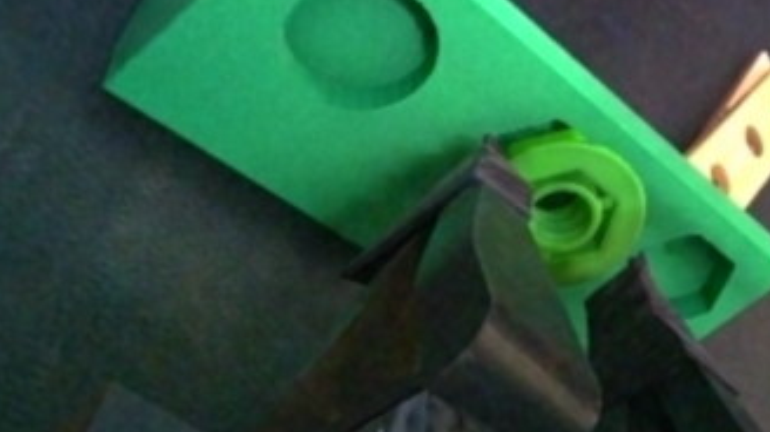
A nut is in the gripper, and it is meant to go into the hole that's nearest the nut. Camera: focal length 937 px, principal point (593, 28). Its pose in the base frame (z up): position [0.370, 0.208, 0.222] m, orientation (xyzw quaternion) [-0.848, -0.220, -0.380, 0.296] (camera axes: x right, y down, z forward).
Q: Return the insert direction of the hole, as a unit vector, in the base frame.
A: [0.00, 0.91, -0.42]
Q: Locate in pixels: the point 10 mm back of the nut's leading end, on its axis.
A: (558, 211)
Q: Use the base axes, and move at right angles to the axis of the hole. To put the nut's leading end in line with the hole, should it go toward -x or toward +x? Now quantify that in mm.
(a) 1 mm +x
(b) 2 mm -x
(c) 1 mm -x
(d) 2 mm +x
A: b
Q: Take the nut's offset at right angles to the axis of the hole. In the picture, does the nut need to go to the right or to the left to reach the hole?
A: It needs to go to the left.
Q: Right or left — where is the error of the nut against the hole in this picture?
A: Right
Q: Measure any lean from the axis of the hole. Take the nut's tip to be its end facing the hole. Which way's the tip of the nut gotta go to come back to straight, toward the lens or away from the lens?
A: Toward
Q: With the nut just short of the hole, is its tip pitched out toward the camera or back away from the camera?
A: Back away from the camera
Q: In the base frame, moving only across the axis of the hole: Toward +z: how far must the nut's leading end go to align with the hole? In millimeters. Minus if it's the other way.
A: -2
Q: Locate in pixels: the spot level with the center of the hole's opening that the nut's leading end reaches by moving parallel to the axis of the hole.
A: (550, 177)
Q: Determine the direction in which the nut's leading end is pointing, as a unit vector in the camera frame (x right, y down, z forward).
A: [-0.17, -0.40, 0.90]
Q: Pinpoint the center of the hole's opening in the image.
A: (534, 180)
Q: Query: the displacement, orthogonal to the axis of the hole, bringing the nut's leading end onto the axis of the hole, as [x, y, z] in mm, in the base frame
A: [-1.9, -1.1, -2.5]
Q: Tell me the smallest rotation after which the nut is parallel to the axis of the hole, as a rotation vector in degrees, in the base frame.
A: [4, 3, 6]
